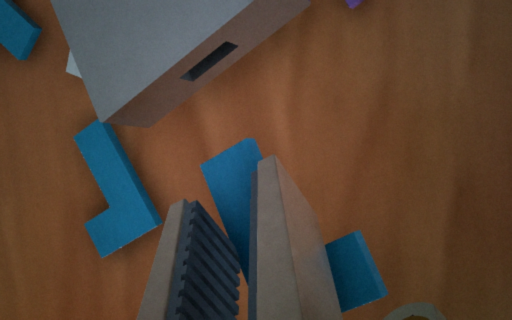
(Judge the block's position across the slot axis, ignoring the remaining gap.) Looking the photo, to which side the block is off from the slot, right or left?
Left

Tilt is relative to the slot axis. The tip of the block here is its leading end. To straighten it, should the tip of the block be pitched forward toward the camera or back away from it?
The tip should be pitched back away from the camera.

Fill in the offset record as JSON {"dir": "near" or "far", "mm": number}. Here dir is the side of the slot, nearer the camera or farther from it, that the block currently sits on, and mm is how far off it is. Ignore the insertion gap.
{"dir": "far", "mm": 1.2}

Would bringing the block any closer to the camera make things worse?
No

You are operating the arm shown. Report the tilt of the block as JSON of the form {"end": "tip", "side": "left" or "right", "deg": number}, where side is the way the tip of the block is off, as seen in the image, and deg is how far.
{"end": "tip", "side": "right", "deg": 3}

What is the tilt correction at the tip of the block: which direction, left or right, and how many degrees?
Left, 3°

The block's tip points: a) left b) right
b
